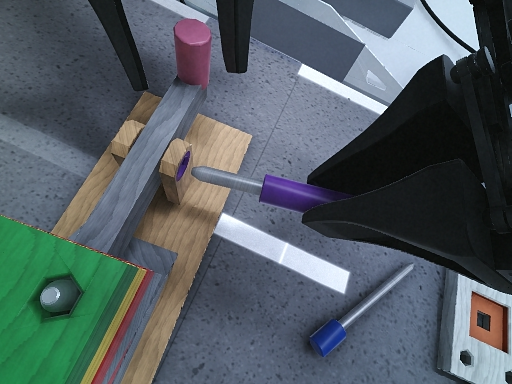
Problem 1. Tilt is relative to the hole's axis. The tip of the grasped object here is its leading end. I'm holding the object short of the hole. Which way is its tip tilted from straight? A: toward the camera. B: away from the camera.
B

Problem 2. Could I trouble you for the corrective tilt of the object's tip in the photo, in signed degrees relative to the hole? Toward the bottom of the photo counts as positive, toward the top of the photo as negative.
-8.1°
